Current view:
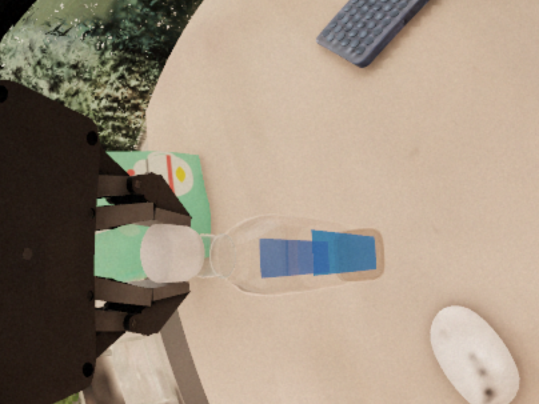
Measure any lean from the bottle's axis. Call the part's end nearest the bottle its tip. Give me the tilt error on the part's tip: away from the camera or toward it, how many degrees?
Away from the camera, 15°
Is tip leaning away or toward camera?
away
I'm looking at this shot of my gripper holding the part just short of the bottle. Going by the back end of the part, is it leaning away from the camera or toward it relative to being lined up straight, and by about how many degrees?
Toward the camera, 15°
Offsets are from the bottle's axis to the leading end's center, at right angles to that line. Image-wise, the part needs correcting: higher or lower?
Lower
